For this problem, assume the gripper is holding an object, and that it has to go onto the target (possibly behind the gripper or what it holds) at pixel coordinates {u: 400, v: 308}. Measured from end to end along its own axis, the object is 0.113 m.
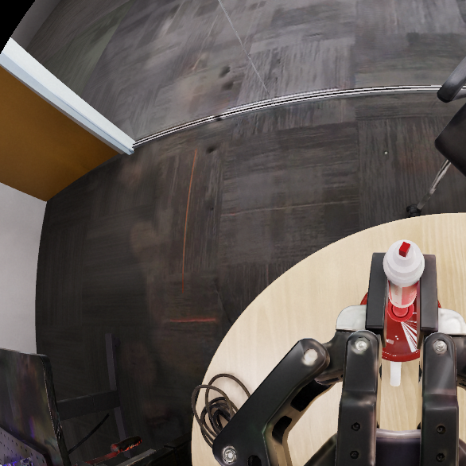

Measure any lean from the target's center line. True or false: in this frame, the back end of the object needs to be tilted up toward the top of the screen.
False

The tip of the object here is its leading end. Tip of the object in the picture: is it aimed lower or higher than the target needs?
lower

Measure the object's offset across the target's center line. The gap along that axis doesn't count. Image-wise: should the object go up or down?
Down

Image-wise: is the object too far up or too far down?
Too far up

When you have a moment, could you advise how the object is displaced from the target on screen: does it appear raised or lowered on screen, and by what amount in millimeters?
Raised, 9 mm
